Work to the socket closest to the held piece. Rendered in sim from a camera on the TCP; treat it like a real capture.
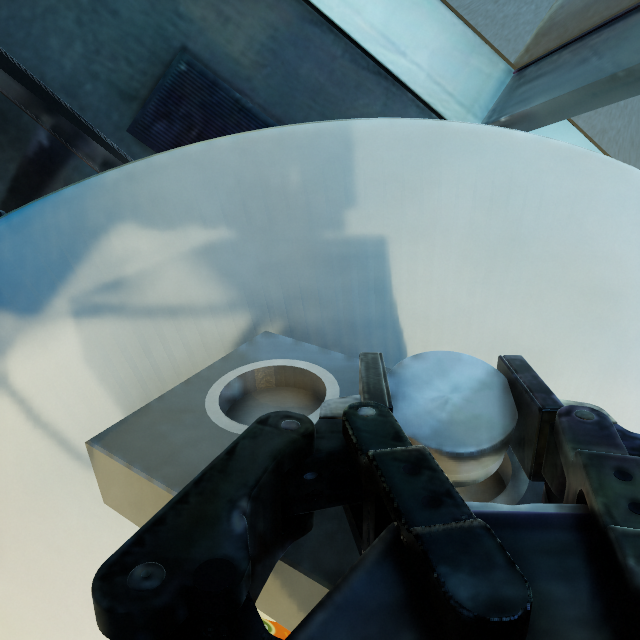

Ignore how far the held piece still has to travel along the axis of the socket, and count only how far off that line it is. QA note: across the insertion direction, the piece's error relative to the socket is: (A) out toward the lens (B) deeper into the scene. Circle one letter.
B
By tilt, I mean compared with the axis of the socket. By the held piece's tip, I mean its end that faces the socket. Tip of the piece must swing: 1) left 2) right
2
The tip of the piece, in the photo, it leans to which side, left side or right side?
left
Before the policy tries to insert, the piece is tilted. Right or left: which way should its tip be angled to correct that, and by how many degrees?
Right, 3.3 degrees
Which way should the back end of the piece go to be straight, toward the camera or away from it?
Away from the camera, by 13.2°.
